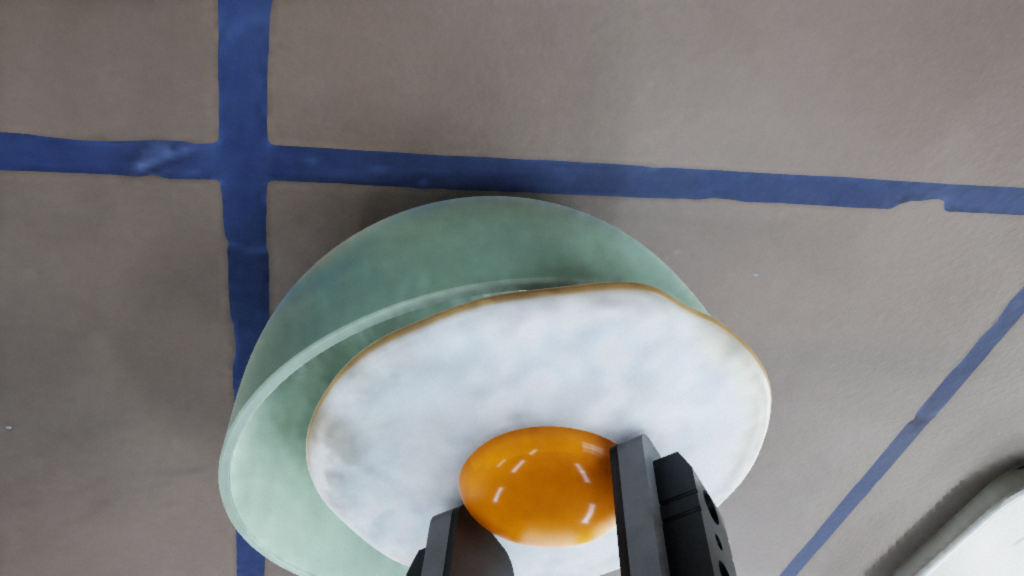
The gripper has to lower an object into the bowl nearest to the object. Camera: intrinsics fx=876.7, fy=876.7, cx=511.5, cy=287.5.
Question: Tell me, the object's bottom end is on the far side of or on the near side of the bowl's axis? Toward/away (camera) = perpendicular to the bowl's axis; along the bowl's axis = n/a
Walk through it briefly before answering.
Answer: Leading end at (547, 447), bowl at (496, 470)
Gap along the axis ≈ 8.3 mm
Pushed straight in, it lands at (539, 414)
Its miss has a component of 44.6 px to the near side
Scale that way ≈ 2.58 px/mm
Offset = 44.6 / 2.58 = 17.3 mm
Answer: near side
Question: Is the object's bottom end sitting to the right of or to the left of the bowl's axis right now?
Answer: right
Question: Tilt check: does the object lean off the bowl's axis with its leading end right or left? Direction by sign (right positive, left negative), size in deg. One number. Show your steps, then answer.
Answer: Leading end at (547, 447)
10 mm back along its center line: (553, 488)
If it were straight, that would be at (558, 489)
The difference has a component of 4.4 px left
At about 5.07 px/mm, that's 4.4 / 5.07 = 0.9 mm
Its tail end leans asin(0.9 / 10) = 5° that way, so its leading end points right
Answer: +5
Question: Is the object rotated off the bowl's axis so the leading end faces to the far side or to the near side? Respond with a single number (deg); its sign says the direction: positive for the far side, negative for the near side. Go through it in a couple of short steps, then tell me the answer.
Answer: Leading end at (547, 447)
10 mm back along its center line: (553, 488)
If it were straight, that would be at (558, 489)
The difference has a component of 1.7 px to the near side
At about 2.64 px/mm, that's 1.7 / 2.64 = 0.6 mm
Its tail end leans asin(0.6 / 10) = 3° that way, so its leading end points to the far side
Answer: +3
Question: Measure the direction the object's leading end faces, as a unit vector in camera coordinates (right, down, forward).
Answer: [-0.08, -0.67, 0.73]
